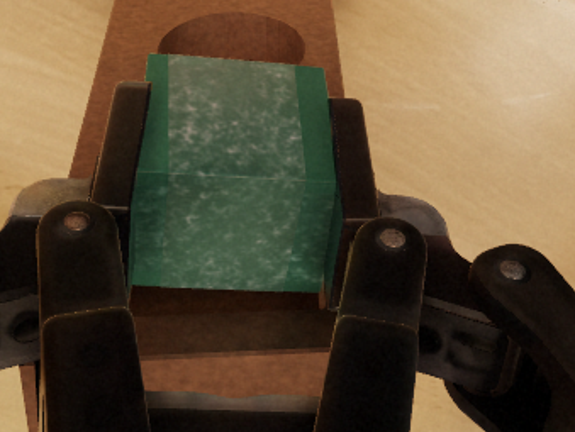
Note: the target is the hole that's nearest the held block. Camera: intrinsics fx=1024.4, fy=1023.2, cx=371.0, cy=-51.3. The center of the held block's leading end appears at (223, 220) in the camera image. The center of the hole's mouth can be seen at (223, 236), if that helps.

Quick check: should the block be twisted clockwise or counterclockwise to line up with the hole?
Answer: clockwise

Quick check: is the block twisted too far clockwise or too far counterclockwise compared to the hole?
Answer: counterclockwise

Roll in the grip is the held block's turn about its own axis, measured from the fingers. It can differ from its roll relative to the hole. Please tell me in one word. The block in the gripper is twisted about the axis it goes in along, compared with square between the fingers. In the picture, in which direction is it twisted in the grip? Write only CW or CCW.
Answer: CCW

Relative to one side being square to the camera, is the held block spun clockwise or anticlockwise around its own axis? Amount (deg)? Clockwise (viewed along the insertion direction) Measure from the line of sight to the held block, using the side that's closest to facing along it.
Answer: Anticlockwise, 6°

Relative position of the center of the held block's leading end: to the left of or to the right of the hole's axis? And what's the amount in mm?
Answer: Left, 0.1 mm

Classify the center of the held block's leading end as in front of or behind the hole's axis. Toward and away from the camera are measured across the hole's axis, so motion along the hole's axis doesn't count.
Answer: In front

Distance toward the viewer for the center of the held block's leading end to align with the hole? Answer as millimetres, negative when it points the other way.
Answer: -2.1

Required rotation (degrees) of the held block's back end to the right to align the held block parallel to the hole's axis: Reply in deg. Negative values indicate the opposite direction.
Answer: -8

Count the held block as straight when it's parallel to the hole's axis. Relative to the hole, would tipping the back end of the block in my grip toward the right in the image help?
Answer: No

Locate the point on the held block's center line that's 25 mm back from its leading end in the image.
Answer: (238, 118)

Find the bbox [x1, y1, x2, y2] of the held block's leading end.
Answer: [121, 155, 320, 295]

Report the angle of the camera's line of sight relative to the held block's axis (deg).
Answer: 50°

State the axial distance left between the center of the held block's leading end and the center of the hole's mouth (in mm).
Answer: 6.0 mm

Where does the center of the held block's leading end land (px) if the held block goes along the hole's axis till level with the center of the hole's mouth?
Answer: (223, 243)

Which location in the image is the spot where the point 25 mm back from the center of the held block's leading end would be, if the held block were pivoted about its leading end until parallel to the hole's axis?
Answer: (220, 119)

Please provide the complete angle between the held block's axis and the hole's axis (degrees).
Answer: 8°
